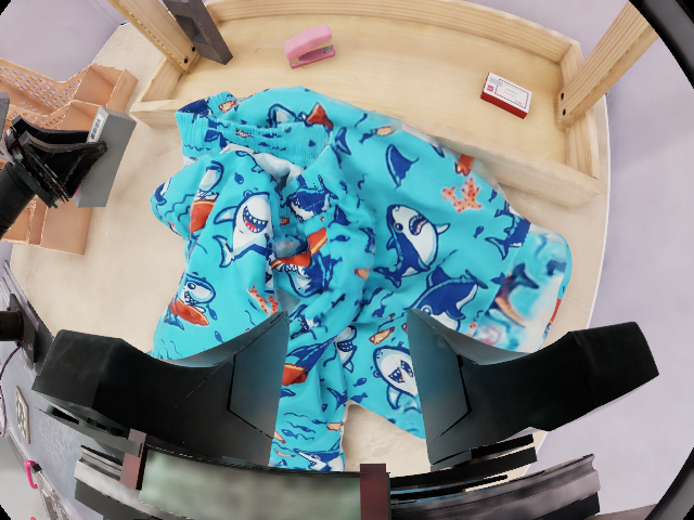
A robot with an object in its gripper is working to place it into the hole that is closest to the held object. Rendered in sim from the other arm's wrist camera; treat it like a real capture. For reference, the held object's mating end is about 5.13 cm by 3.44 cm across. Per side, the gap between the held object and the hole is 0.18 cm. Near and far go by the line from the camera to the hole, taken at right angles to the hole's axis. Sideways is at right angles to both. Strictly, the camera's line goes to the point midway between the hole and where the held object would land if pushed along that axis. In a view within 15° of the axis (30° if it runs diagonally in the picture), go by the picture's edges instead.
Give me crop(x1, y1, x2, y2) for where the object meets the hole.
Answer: crop(0, 0, 320, 320)
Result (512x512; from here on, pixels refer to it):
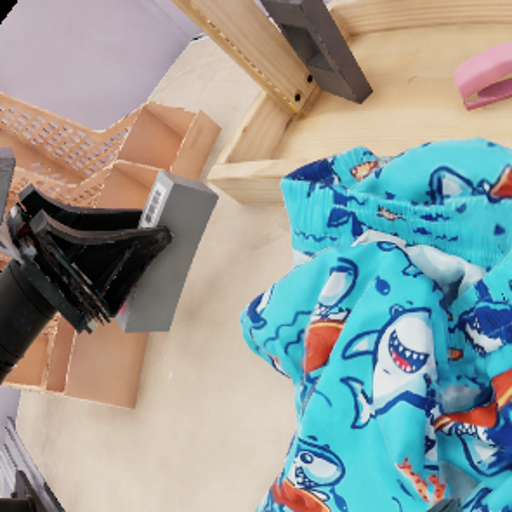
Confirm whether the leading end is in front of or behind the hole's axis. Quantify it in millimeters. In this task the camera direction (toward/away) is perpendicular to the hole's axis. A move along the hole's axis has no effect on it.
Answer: Can't tell exactly from this view: somewhere between 2.0 mm in front and 17.0 mm behind. I'd look again from closer, or from another side.
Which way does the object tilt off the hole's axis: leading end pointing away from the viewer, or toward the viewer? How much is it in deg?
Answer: 9° toward
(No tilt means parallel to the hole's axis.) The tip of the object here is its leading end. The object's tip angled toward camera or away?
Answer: toward
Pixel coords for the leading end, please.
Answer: (189, 182)
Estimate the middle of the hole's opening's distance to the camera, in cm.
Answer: 44.3 cm
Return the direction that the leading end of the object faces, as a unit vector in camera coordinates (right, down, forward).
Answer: [0.56, -0.80, -0.21]
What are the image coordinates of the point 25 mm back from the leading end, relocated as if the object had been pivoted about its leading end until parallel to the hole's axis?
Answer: (172, 209)
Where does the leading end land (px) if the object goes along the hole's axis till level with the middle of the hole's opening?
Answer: (304, 47)
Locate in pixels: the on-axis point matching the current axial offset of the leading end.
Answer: (191, 183)
